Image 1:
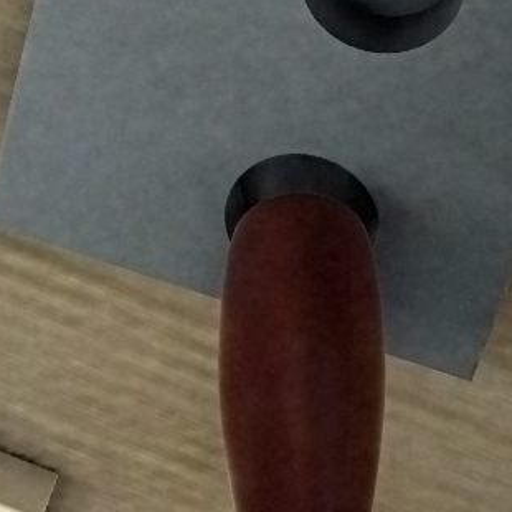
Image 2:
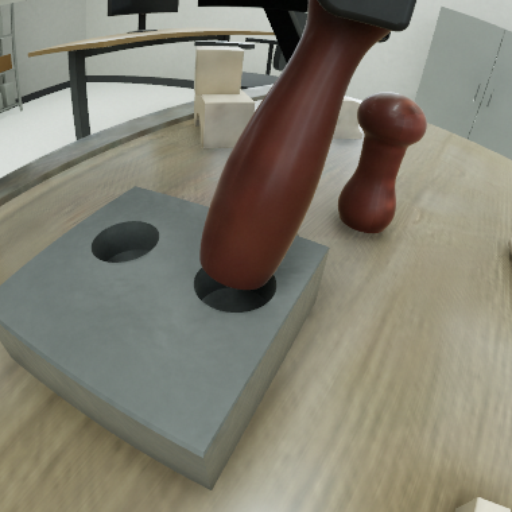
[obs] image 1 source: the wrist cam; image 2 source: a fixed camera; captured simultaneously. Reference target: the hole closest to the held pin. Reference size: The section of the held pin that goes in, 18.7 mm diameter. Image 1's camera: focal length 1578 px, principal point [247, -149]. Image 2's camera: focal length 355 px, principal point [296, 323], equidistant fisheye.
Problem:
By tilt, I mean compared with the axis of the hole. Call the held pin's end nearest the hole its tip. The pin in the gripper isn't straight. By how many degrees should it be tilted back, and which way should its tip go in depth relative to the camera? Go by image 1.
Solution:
13°, tip away from the camera
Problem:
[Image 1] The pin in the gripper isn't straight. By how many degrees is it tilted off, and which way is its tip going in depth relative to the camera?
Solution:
13°, tip toward the camera
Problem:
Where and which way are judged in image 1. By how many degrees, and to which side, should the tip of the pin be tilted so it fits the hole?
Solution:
10° to the right
